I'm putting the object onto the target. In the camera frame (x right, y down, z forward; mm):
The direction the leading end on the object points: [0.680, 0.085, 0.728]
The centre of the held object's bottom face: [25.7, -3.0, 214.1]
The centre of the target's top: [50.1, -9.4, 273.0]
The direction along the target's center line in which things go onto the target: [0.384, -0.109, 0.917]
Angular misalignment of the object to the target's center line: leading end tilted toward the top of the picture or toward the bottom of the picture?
down

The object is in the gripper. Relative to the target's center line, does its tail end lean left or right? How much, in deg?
left, 21 deg

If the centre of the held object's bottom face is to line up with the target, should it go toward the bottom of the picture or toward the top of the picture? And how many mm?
down, 0.6 mm
